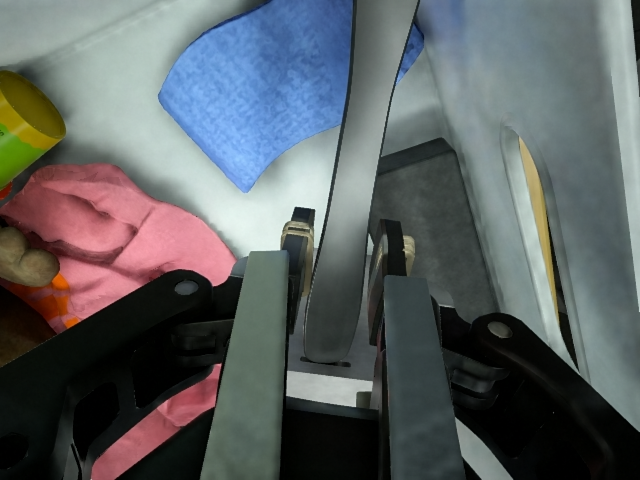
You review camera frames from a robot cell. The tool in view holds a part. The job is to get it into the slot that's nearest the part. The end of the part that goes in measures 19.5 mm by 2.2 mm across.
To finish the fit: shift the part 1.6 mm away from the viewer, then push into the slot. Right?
Not yet. Roll the part 9.1° clockwise, as seen from its tail end. Then make that move, and push it straight in.
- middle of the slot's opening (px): [325, 361]
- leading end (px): [324, 361]
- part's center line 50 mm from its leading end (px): [343, 251]
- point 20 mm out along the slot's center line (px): [332, 321]
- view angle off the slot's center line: 48.5°
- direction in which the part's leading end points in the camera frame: [-0.12, 0.88, 0.46]
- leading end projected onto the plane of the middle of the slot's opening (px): [323, 364]
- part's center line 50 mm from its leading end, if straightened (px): [342, 250]
